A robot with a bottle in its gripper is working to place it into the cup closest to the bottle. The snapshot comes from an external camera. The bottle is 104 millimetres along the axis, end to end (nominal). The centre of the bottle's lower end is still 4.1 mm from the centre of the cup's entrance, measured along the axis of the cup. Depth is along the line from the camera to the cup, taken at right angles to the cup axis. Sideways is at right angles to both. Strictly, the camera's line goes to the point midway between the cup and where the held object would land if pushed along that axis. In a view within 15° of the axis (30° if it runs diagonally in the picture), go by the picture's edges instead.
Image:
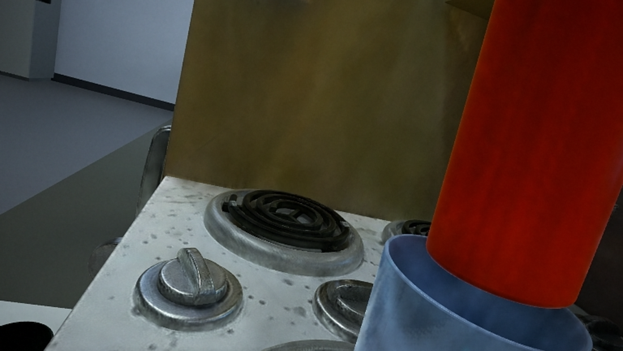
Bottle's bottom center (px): (492, 270)
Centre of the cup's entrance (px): (477, 282)
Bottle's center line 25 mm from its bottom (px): (525, 173)
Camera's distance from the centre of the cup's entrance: 9.9 cm
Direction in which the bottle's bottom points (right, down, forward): [-0.20, 0.96, 0.20]
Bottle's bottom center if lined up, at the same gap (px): (484, 267)
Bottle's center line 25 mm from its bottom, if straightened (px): (535, 176)
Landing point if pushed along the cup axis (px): (486, 285)

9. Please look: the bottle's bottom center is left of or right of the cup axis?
Right

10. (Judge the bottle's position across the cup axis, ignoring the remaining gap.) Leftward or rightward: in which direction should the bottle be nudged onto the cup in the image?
Leftward

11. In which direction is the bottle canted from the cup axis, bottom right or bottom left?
Right

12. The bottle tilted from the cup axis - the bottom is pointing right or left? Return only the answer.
Right
